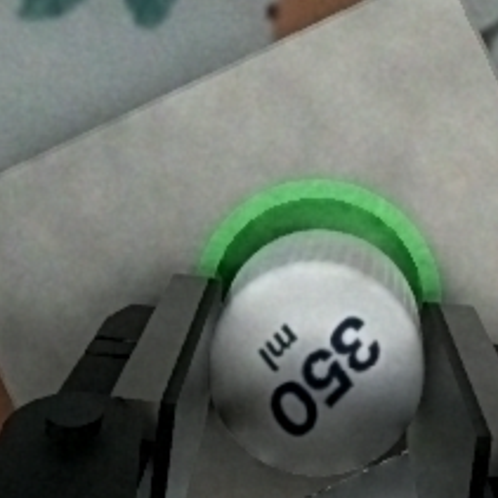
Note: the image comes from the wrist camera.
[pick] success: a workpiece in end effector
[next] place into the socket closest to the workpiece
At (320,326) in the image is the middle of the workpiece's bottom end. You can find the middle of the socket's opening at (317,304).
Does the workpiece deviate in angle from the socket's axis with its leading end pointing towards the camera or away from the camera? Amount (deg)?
2° towards
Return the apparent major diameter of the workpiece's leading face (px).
197
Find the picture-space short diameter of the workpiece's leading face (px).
192
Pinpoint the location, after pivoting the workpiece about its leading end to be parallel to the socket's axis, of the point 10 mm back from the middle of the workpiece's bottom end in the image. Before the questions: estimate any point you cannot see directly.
(317,354)
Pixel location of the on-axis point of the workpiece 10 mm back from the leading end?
(316,356)
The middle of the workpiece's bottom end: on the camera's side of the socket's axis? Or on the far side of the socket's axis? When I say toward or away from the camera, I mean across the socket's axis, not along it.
far side
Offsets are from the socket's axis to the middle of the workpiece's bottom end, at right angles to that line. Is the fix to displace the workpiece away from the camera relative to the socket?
No
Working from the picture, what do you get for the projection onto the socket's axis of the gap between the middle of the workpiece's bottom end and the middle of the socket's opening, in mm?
2.3
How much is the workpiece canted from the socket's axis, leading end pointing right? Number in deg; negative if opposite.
1
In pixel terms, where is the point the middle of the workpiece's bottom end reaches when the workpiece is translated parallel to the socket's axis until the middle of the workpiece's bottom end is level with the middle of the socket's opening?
(320,320)
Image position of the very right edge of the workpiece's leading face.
(418,336)
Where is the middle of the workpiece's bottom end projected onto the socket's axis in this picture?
(316,309)
